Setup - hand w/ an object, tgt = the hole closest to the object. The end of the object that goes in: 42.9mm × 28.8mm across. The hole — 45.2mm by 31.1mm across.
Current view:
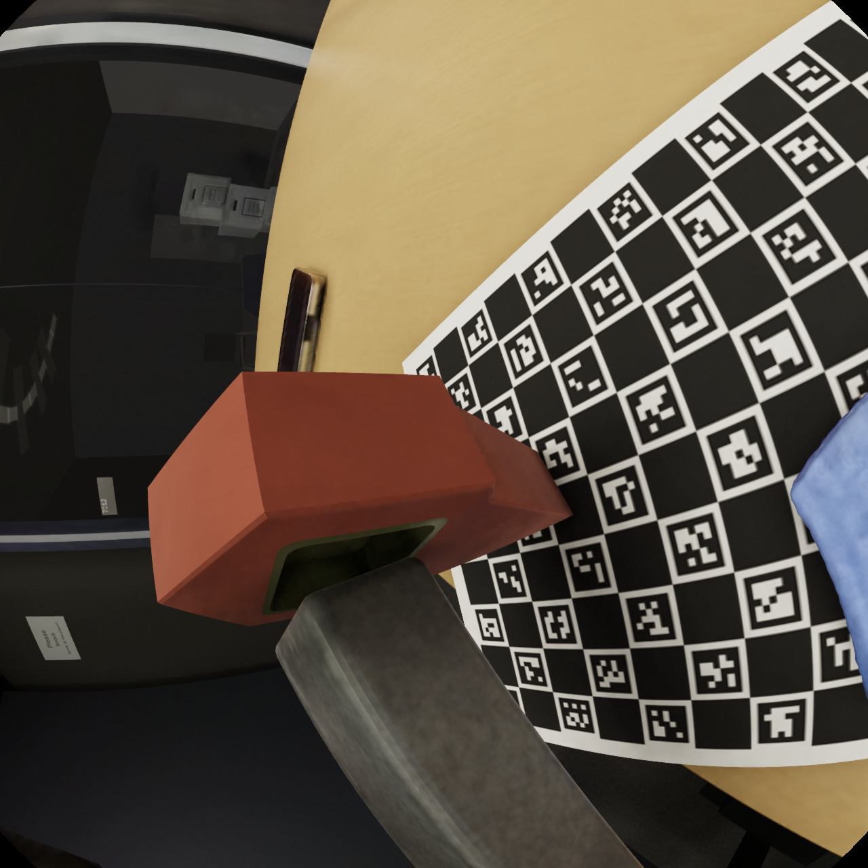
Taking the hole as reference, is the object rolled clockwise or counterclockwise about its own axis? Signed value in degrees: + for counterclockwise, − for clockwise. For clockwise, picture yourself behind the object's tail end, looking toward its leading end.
-3.5

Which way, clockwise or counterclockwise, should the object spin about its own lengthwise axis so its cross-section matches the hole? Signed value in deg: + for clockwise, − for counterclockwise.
-3.5

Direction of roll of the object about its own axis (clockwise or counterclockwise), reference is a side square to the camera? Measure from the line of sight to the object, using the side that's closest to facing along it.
Clockwise

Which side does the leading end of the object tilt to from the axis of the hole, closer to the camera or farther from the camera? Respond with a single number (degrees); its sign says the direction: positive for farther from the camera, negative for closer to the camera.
-0.8

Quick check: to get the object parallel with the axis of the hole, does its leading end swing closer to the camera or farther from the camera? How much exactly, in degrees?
Farther, 0.8 deg

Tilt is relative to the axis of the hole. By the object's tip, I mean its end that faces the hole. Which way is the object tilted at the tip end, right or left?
Left

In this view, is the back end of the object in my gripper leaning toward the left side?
No

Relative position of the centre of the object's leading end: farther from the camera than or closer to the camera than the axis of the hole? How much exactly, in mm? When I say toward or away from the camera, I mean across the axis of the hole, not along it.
Farther, 3.0 mm

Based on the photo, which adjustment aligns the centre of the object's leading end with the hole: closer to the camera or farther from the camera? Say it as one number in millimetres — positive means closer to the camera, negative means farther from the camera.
3.0

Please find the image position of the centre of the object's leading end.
(336, 604)

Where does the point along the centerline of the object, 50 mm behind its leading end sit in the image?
(451, 787)

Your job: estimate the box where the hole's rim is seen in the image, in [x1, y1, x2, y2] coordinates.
[268, 521, 442, 613]

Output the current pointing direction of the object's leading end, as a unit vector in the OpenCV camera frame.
[-0.52, -0.75, 0.41]

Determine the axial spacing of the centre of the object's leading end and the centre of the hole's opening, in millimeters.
5.3 mm

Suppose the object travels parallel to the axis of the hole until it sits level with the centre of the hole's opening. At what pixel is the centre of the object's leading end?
(329, 583)

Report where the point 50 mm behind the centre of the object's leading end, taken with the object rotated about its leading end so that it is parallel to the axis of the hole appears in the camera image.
(418, 803)
